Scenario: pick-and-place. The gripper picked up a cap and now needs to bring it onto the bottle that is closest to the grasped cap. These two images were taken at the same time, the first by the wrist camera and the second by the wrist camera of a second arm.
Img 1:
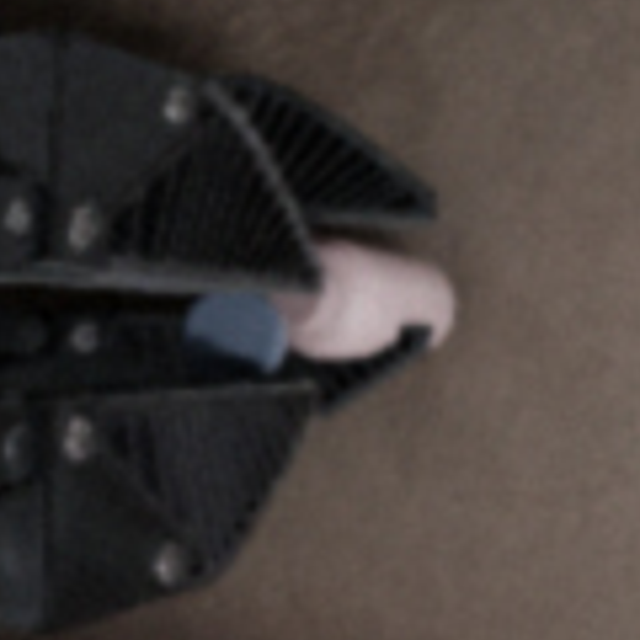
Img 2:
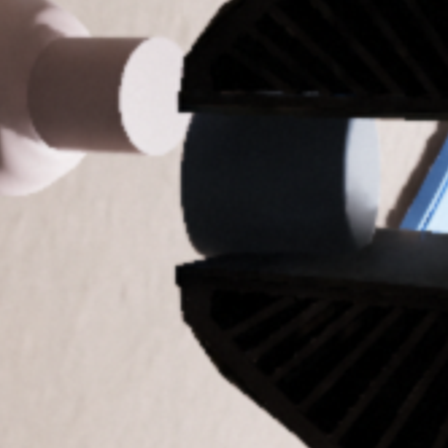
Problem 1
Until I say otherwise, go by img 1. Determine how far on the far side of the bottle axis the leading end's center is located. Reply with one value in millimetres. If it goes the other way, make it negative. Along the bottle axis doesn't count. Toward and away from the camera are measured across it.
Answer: 3.9
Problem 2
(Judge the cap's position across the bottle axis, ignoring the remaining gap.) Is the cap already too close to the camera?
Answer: No
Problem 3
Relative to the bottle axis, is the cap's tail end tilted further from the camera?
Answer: No
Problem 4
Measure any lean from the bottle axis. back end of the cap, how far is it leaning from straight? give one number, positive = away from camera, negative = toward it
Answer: -17°
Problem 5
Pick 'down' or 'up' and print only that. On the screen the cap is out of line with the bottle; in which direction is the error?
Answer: down
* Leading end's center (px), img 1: [240, 337]
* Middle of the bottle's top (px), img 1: [286, 293]
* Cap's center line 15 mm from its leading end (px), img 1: [229, 337]
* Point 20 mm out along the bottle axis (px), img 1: [237, 288]
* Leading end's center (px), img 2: [204, 176]
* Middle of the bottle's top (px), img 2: [158, 96]
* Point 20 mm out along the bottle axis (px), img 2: [336, 99]
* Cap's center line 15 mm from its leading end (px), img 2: [364, 177]
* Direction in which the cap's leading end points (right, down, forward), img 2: [-0.99, 0.01, 0.13]
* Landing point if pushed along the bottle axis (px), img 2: [130, 173]
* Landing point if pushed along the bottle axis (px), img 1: [260, 338]
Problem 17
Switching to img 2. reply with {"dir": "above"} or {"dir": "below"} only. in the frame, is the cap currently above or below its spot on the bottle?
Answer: {"dir": "below"}
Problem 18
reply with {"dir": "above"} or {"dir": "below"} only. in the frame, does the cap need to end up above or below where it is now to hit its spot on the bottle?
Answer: {"dir": "above"}
